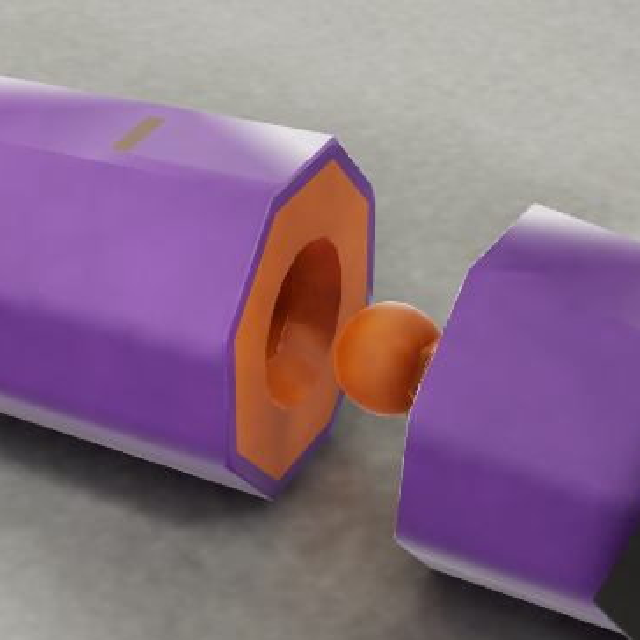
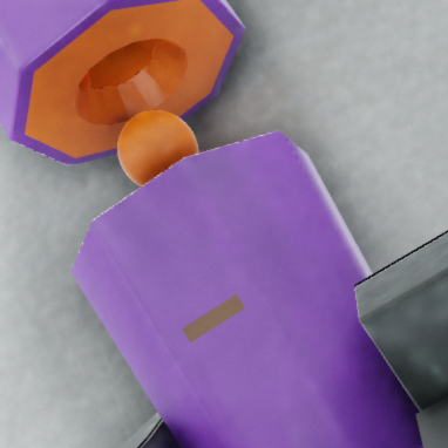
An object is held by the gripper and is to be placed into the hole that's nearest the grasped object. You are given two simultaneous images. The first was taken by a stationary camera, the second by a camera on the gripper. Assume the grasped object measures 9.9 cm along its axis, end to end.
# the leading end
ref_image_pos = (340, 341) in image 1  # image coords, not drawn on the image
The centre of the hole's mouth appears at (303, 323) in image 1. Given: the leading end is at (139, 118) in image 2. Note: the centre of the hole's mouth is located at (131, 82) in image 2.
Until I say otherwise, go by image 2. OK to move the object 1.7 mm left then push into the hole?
No. That move goes the wrong way. Tilt the object's back end 4 degrees closer to the camera, pivoting on its leading end. Shift the object 1.7 mm right. Then slide it straight in.
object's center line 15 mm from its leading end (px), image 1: (478, 390)
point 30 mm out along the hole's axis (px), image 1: (587, 398)
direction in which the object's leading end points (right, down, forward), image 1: [-0.88, -0.36, 0.30]
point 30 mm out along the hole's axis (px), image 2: (241, 259)
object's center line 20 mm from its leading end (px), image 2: (210, 240)
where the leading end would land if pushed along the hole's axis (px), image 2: (121, 90)
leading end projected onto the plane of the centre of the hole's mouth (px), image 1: (296, 330)
